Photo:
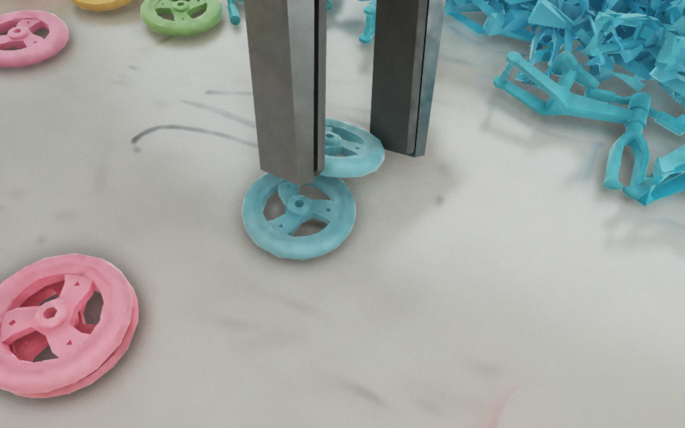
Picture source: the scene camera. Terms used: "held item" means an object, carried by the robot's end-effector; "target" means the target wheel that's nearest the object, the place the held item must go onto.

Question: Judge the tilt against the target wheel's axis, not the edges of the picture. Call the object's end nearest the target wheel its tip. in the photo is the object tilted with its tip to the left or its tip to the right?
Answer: left

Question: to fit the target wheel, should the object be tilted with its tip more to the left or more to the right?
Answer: right

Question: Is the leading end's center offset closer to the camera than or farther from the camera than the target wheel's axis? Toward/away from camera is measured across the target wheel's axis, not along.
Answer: Farther

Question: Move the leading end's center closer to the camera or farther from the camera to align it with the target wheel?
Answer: Closer

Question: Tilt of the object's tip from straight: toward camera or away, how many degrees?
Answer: Toward, 21°

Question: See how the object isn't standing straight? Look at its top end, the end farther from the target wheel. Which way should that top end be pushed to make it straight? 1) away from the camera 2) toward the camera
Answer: 2

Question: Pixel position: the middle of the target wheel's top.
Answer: (299, 203)

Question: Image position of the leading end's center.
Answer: (326, 153)

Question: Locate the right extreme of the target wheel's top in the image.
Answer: (355, 204)

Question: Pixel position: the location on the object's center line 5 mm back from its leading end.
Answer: (329, 135)

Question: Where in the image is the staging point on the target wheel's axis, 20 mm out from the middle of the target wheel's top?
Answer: (297, 151)

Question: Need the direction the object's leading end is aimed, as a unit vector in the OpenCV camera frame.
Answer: [-0.18, 0.83, 0.53]

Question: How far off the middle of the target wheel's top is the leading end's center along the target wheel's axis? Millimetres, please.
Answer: 7.5 mm

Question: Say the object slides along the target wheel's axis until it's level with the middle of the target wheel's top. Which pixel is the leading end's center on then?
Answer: (325, 171)

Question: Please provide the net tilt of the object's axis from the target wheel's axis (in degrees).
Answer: 22°
